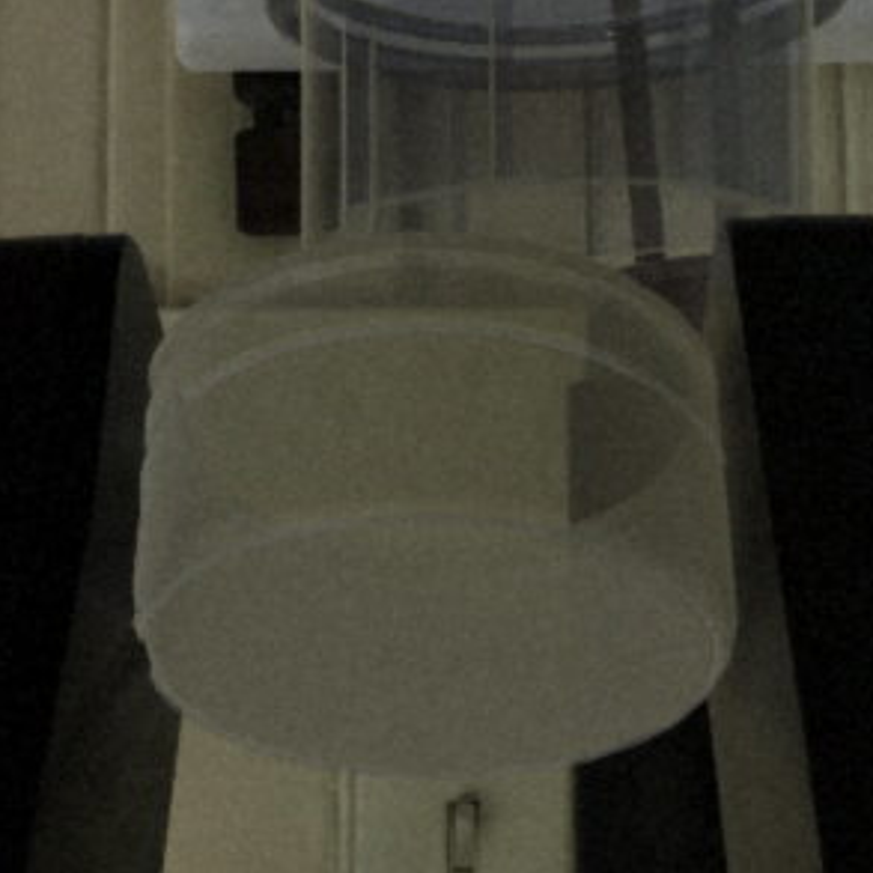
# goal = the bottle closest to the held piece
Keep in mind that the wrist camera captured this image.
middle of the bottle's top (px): (554, 224)
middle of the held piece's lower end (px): (431, 420)
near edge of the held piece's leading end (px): (416, 229)
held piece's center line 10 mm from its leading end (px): (429, 603)
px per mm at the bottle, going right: 20.7
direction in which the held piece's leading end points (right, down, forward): [0.03, -0.82, 0.57]
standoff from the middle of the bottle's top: 9.5 mm
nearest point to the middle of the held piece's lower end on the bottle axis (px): (556, 419)
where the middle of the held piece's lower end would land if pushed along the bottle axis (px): (430, 226)
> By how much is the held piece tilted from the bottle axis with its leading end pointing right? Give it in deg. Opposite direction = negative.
-1
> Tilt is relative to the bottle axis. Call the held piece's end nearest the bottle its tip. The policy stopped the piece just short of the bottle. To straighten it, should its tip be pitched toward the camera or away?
Its tip should be pitched toward the camera.
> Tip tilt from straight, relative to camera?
31° away from the camera.
